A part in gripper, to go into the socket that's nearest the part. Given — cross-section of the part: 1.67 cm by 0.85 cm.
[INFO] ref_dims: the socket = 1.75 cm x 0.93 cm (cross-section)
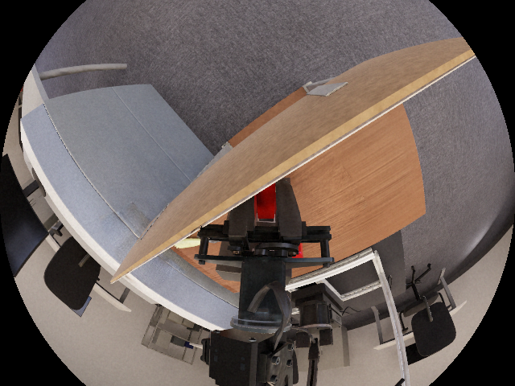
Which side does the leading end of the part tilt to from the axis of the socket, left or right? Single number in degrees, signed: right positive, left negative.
+0.5

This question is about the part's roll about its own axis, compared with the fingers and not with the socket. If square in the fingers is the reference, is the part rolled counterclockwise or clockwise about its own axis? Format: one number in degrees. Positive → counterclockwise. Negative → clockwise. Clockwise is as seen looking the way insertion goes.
+0.4

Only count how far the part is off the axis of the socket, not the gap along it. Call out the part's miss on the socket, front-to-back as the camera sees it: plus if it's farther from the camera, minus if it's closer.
-4 mm

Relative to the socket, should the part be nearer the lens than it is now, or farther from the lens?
Farther

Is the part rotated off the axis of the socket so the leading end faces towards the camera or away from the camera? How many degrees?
Away, 4.9°

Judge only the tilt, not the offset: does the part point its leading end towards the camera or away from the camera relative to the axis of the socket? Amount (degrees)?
Away, 4.9°

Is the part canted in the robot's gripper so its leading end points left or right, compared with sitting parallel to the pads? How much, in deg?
Right, 0.2°
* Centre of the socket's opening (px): [266, 217]
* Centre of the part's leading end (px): [266, 215]
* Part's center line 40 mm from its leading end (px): [265, 191]
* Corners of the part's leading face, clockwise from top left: [258, 211], [274, 211], [274, 218], [257, 218]
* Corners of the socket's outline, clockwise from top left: [258, 213], [274, 214], [273, 221], [257, 220]
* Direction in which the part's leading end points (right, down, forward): [0.05, 0.60, 0.80]
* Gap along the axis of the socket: 11 mm
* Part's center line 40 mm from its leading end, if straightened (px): [265, 188]
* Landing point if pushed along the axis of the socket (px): [266, 221]
